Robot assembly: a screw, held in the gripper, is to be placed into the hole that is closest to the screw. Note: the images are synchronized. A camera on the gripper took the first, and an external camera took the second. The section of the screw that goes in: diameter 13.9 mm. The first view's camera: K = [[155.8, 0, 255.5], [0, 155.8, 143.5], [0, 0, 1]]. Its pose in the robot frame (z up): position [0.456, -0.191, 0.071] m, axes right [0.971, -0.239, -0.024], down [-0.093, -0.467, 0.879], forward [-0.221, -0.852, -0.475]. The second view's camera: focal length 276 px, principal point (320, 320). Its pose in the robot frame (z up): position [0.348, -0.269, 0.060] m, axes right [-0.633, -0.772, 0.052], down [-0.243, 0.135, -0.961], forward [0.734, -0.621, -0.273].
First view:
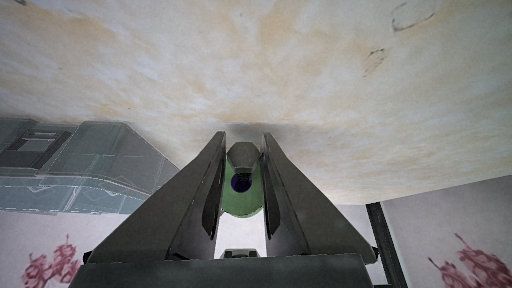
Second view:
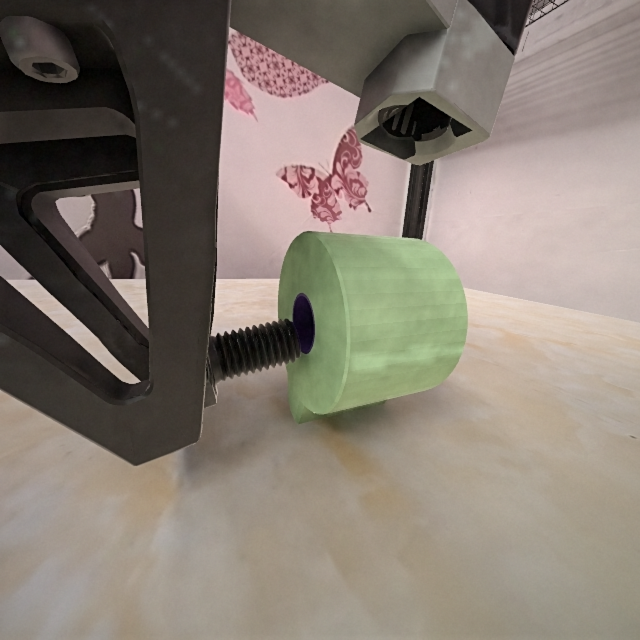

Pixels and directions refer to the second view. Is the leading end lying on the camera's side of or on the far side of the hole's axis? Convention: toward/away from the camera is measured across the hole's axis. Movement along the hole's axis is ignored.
Far side
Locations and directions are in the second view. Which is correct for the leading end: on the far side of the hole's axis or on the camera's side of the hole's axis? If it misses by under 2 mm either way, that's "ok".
Far side
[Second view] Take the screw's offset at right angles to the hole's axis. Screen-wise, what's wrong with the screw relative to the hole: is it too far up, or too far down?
It's too far down on the screen.
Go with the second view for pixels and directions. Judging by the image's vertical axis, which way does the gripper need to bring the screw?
Up
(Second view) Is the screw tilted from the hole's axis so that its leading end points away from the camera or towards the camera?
Towards
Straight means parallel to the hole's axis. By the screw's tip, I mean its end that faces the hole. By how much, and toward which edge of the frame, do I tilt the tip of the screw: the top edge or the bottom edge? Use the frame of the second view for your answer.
8° toward the bottom edge
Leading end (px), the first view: (245, 175)
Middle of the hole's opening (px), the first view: (241, 181)
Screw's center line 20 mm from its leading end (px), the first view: (244, 163)
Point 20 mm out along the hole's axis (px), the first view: (239, 174)
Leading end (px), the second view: (294, 338)
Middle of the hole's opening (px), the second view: (302, 323)
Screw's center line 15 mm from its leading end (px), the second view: (245, 350)
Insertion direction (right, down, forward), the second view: [0.91, -0.07, 0.42]
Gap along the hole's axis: 1.4 mm
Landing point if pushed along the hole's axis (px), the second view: (298, 338)
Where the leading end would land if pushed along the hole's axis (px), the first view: (245, 175)
